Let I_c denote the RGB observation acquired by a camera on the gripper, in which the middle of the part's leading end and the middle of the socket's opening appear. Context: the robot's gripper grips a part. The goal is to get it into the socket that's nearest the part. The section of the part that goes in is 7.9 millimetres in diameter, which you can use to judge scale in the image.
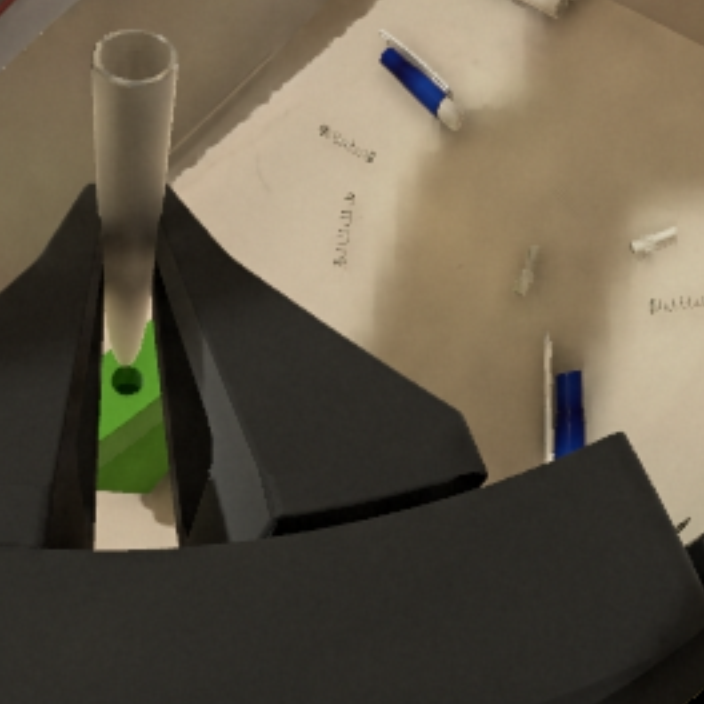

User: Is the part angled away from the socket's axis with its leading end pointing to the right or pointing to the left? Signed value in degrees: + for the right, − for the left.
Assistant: -0.9
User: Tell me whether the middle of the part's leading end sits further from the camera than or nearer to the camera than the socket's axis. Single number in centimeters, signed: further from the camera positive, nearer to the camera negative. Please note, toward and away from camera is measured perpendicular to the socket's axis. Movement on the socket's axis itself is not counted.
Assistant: -0.18
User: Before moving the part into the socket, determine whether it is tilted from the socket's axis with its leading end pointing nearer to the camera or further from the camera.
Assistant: Further
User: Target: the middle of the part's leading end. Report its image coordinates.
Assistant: (125, 358)
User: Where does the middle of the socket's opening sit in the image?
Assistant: (127, 380)
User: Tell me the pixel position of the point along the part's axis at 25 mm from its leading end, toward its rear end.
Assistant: (126, 323)
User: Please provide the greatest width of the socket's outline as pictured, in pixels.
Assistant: 33
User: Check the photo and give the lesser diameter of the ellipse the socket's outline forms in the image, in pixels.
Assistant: 29
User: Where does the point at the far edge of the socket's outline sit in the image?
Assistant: (126, 366)
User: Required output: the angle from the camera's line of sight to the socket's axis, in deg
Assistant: 19.5
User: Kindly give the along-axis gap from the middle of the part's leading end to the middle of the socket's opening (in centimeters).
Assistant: 2.32
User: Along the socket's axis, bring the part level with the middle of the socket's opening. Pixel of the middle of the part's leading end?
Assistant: (125, 386)
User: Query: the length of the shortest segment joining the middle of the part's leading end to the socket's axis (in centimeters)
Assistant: 0.18
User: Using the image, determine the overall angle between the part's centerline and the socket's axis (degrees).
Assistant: 2.8
